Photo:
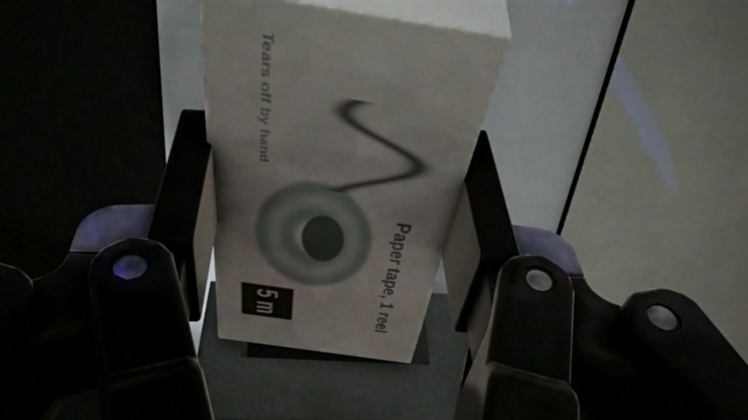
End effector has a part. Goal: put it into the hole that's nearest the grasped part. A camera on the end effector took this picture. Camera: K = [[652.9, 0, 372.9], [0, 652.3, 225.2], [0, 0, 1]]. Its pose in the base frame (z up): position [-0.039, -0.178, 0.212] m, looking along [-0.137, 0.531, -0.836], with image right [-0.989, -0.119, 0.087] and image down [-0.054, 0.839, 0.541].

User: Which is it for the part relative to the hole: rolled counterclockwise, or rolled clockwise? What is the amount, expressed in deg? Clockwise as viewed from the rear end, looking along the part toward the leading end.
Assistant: clockwise, 6°
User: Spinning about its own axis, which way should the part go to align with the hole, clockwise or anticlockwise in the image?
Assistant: It should go anticlockwise.
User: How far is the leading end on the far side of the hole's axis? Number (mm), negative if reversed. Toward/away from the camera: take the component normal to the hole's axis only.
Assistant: -7.2
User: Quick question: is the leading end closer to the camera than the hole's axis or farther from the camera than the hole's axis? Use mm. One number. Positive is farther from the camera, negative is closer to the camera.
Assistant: -7.2
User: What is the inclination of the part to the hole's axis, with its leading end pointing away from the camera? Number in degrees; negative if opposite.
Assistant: 1
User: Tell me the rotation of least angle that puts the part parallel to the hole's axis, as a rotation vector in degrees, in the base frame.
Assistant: [2, 0, 0]
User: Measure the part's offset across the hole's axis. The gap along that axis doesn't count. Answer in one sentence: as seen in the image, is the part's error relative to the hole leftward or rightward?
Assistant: Its error is leftward.
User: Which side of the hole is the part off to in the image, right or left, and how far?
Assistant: Left, 5.1 mm
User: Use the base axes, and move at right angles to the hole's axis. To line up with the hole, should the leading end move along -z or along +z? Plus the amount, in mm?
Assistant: -z, 6.4 mm
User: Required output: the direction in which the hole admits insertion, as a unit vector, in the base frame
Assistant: [0.00, 0.98, -0.20]
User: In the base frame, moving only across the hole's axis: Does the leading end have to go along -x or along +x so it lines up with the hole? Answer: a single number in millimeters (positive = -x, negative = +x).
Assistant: 6.0
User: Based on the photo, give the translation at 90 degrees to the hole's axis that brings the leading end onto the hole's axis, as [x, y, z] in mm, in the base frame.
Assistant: [-6.0, -1.3, -6.4]
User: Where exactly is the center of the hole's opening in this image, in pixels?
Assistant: [337, 333]
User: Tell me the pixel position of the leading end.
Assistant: [318, 326]
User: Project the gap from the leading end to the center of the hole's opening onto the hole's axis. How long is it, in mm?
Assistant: 11.6 mm
